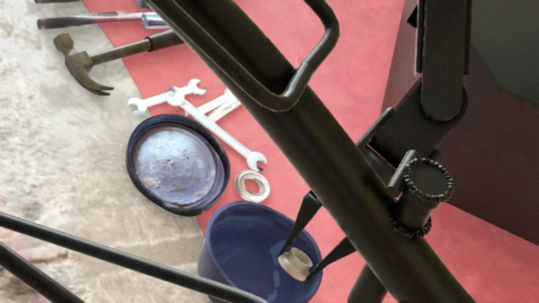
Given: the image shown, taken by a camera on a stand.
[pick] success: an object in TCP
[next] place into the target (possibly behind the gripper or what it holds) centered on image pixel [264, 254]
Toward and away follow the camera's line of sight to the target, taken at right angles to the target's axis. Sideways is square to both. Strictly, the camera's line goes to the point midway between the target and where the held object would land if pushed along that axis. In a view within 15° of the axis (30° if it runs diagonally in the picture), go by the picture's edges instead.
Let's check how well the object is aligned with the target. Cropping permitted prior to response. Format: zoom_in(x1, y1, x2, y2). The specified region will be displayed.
zoom_in(190, 73, 420, 303)
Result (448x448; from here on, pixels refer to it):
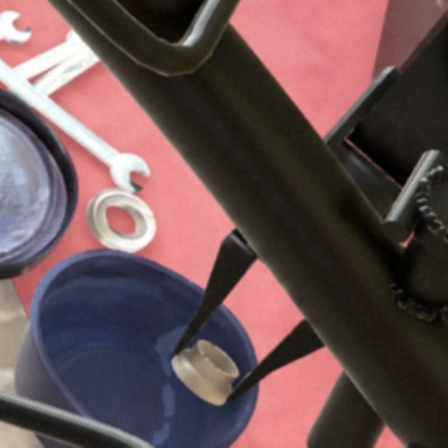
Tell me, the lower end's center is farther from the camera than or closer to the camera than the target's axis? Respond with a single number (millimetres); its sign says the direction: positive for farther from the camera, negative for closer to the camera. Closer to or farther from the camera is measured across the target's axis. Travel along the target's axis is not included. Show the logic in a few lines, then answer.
Lower end at [198, 381], target at [145, 353]
Gap along the axis ≈ 20.5 mm
Pushed straight in, it lands at [182, 399]
Its miss has a component of 11.9 px closer to the camera
Scale that way ≈ 1.34 px/mm
Offset = 11.9 / 1.34 = 8.9 mm
So: -8.9
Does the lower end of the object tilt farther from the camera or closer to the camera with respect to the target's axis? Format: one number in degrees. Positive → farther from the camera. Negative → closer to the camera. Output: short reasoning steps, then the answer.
Lower end at [198, 381]
10 mm back along its center line: [209, 368]
If it were straight, that would be at [205, 372]
The difference has a component of 6.6 px farther from the camera
At about 1.34 px/mm, that's 6.6 / 1.34 = 4.9 mm
Its rear end leans asin(4.9 / 10) = 29° that way, so its lower end points closer to the camera
So: -29
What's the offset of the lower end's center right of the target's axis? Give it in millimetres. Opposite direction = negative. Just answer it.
33.0
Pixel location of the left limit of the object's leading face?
[172, 359]
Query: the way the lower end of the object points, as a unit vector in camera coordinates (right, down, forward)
[-0.62, 0.73, 0.29]
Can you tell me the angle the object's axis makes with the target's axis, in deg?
30 deg
